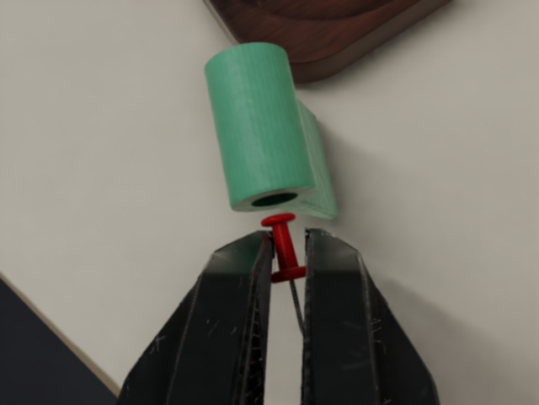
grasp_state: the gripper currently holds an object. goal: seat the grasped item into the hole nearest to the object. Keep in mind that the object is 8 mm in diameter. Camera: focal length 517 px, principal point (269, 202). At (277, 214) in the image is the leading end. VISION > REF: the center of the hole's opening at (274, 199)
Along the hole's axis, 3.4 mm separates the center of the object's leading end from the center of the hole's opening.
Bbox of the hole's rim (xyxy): [251, 192, 297, 206]
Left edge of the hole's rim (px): (251, 204)
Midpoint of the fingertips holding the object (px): (290, 241)
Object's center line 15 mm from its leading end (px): (294, 291)
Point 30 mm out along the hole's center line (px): (307, 353)
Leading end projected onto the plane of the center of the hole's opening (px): (273, 197)
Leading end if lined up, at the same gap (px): (278, 216)
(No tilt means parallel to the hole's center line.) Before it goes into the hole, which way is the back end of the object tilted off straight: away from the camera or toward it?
The back end is tilted 4° away from the camera.
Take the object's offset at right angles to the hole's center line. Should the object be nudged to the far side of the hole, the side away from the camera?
Yes
